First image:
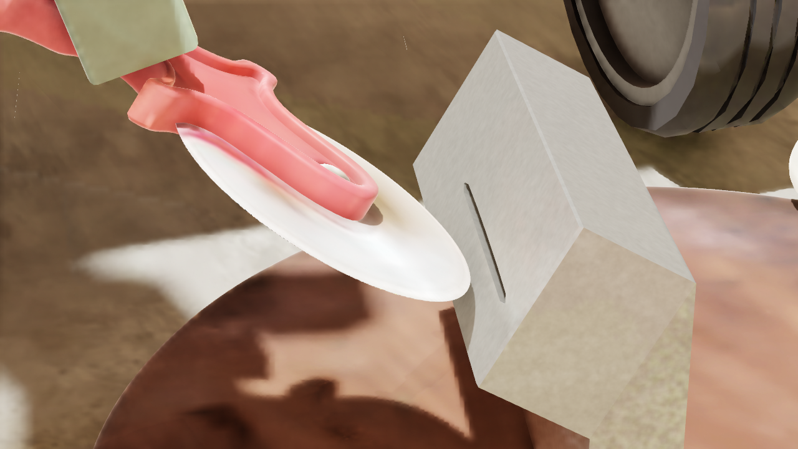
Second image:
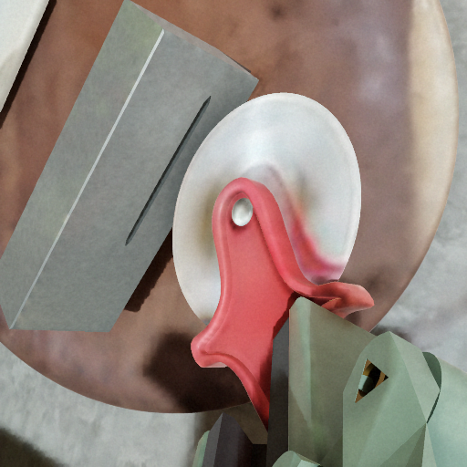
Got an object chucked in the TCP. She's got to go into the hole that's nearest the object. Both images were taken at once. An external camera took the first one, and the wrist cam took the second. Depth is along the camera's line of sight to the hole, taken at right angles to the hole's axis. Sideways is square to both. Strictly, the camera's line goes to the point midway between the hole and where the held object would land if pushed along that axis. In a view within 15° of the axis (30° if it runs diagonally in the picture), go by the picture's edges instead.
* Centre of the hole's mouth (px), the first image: (483,239)
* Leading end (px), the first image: (468,271)
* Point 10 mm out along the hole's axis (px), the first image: (444,219)
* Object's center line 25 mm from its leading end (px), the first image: (368,216)
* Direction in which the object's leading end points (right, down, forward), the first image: [0.84, 0.46, 0.28]
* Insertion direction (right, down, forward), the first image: [0.86, 0.42, 0.30]
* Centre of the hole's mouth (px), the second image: (165,175)
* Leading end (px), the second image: (197,149)
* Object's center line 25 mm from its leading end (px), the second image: (233,193)
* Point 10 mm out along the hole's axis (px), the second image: (178,191)
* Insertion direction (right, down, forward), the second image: [-0.51, -0.59, 0.63]
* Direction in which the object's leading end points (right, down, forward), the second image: [-0.47, -0.61, 0.64]
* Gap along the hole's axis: 4.0 mm
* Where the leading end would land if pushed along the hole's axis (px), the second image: (192,143)
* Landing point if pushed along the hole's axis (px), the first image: (484,278)

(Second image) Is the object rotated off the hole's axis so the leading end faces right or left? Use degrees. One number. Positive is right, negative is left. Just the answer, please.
+3

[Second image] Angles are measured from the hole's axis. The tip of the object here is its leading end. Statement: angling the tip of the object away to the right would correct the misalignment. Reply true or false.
false

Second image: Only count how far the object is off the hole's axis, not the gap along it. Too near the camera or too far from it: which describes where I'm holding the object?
Too near the camera.

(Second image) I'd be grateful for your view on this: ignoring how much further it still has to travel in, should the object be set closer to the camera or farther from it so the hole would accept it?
farther

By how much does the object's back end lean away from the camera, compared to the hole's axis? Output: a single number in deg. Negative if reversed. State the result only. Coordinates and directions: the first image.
+1

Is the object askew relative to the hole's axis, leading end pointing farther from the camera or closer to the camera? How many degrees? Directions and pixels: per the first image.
1 deg closer
